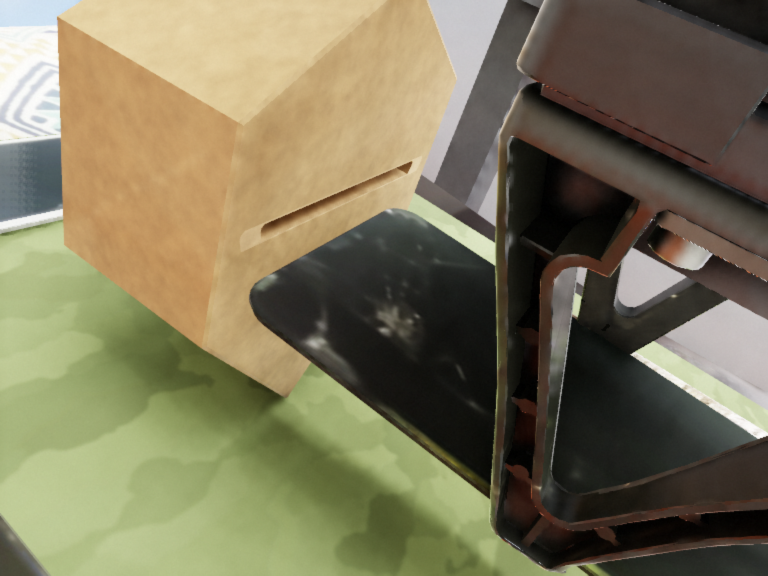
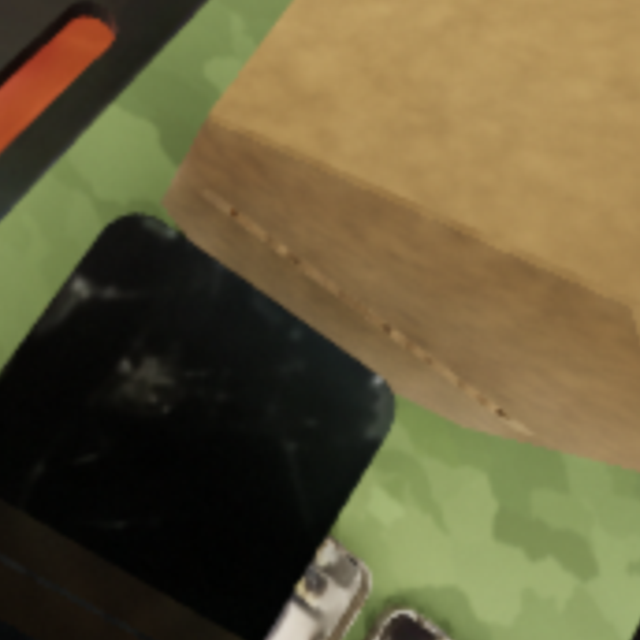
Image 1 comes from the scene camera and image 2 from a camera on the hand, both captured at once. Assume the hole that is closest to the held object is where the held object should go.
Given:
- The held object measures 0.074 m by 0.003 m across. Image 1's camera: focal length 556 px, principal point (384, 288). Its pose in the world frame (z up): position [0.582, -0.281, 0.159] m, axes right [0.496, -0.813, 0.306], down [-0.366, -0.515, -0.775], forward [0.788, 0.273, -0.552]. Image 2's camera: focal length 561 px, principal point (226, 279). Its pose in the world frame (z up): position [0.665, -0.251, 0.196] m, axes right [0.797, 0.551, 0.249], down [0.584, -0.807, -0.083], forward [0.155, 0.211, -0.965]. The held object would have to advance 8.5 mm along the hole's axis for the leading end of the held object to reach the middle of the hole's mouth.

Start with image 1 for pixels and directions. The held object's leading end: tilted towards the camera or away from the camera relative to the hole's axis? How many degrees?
Towards, 3 degrees

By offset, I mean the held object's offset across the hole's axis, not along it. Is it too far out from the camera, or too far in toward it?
Too far in toward the camera, 14.0 mm.

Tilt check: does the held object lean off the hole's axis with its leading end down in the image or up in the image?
Up

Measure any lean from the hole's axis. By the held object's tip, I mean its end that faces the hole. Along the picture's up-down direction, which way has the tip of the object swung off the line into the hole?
Upward

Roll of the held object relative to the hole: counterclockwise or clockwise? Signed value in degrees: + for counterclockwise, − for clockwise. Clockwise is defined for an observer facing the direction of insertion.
0

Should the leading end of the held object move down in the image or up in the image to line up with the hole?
Up

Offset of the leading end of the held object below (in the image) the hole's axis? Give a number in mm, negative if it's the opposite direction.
13.7
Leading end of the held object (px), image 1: (331, 242)
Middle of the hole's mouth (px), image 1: (349, 194)
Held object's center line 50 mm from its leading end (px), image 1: (493, 355)
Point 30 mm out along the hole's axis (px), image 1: (437, 246)
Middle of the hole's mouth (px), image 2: (374, 319)
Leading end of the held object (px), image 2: (274, 300)
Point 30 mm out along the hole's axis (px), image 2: (299, 443)
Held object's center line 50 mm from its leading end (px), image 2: (136, 510)
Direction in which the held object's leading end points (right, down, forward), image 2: [0.55, -0.82, 0.14]
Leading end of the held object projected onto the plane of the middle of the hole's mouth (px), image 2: (295, 268)
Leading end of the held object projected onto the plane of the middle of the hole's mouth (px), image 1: (305, 226)

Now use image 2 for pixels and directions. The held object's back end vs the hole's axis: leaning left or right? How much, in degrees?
0 degrees

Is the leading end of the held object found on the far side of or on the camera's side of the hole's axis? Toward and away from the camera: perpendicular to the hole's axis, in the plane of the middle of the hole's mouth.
Camera's side
